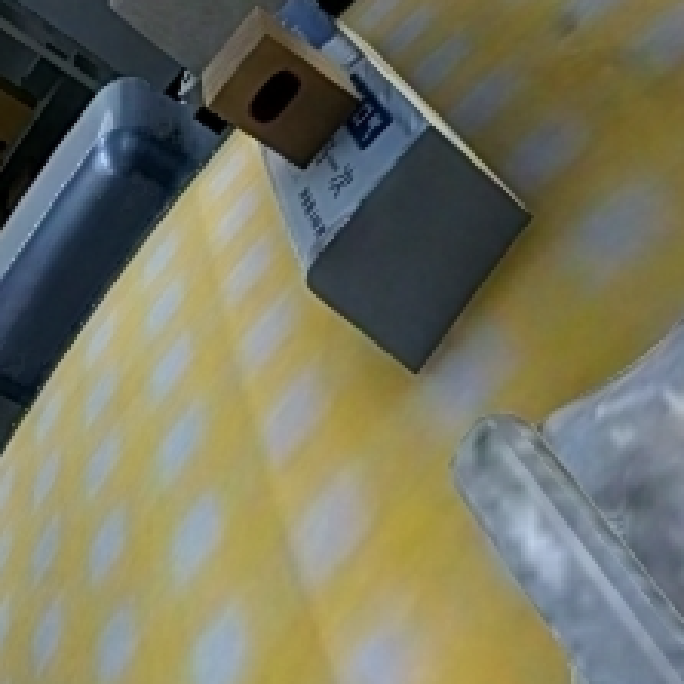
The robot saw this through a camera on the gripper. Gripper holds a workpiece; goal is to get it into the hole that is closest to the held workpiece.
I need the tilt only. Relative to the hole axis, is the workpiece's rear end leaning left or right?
right
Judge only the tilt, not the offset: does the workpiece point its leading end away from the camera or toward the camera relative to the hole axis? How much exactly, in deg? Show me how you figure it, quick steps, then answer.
Leading end at [474, 428]
30 mm back along its center line: [580, 584]
If it were straight, that would be at [545, 571]
The difference has a component of 31.9 px away from the camera
At about 5.02 px/mm, that's 31.9 / 5.02 = 6.4 mm
Its rear end leans asin(6.4 / 30) = 12° that way, so its leading end points toward the camera
So: toward, 12°
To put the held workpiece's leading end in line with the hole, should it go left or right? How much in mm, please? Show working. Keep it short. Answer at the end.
Leading end at [474, 428], hole at [274, 96]
Gap along the axis ≈ 172.0 mm
Pushed straight in, it lands at [310, 81]
Its miss has a component of 38.8 px right
Scale that way ≈ 3.6 px/mm
Offset = 38.8 / 3.6 = 10.8 mm
So: left, 10.8 mm
